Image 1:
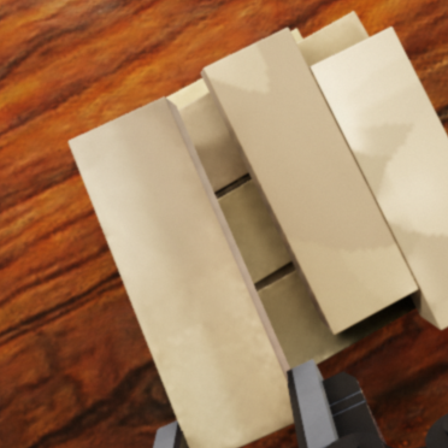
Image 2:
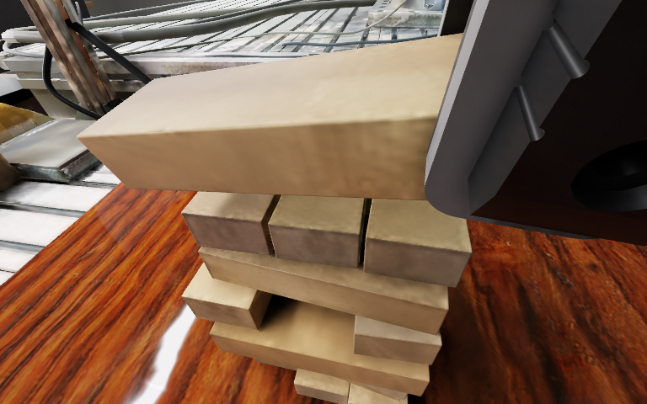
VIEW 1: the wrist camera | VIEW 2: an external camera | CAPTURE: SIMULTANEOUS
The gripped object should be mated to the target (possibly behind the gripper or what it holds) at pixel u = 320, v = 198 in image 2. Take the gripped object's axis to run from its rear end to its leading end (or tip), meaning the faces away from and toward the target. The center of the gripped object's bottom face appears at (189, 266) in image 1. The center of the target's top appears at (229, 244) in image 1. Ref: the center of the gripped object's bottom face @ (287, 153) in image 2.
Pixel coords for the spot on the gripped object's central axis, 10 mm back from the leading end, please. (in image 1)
(183, 270)
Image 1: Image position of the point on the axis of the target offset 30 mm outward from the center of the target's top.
(241, 263)
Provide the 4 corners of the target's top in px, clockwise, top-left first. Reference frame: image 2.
(295, 168), (371, 178), (354, 238), (261, 220)
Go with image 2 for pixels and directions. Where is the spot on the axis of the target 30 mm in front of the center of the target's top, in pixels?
(312, 94)
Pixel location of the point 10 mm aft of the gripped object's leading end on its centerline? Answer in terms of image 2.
(270, 112)
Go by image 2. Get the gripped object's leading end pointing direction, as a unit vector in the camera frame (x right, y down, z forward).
[0.23, 0.67, 0.70]
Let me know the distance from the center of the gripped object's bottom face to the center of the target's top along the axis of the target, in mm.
21.1
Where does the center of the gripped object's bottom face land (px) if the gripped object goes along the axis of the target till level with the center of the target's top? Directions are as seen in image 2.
(298, 223)
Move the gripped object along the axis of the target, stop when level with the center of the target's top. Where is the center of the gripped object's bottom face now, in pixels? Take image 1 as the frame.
(187, 252)
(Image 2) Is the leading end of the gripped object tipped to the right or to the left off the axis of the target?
right
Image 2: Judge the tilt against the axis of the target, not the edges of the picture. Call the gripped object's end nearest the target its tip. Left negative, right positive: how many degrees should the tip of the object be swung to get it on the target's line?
-11°
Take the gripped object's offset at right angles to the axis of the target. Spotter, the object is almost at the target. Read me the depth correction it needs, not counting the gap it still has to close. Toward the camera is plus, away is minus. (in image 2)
-9.2 mm
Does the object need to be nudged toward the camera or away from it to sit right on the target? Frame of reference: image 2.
Away from it
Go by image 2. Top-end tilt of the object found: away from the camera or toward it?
The top end is tilted 4° toward the camera.
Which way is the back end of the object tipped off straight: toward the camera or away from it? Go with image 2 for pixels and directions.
The back end is tipped toward the camera.
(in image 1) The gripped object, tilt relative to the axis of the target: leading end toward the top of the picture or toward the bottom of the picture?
down
